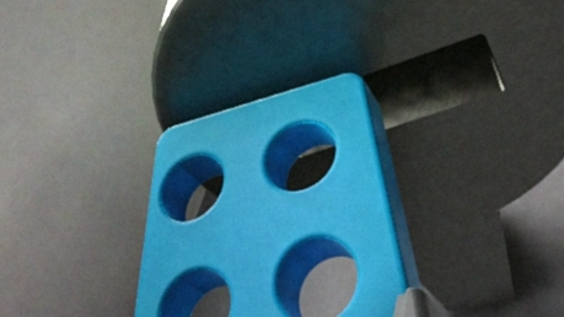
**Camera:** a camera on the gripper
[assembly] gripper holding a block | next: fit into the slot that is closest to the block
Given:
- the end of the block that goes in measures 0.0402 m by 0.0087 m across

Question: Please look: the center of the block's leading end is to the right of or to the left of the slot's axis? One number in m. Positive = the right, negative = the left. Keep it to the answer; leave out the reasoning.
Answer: -0.0189
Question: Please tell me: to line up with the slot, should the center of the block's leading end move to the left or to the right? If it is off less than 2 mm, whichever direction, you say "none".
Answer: Right
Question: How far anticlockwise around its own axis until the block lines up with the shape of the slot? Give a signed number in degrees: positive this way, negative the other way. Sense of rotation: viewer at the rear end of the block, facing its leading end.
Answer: 1
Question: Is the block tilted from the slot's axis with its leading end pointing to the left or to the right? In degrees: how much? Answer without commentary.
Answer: Left, 5°
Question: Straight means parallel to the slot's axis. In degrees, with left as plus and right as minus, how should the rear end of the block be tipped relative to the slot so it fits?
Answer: +5°
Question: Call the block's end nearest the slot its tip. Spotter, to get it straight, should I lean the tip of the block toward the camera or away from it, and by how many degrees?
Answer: Away from the camera, 14°
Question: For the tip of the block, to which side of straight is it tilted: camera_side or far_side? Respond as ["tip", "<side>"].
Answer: ["tip", "camera_side"]
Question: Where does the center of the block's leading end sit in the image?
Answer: (262, 111)
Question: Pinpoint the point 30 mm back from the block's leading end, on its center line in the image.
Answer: (272, 279)
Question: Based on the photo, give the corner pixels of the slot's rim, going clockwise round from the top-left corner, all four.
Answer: (241, 118), (484, 32), (506, 89), (274, 165)
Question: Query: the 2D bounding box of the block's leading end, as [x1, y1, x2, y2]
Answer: [158, 65, 371, 152]
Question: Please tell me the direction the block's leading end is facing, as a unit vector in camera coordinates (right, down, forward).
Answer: [-0.05, -0.77, 0.64]
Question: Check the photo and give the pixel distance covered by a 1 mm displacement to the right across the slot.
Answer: 5.7
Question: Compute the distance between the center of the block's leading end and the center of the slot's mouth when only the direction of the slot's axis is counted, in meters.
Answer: 0.0029 m
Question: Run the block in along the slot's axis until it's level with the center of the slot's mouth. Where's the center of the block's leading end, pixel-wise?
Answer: (263, 101)
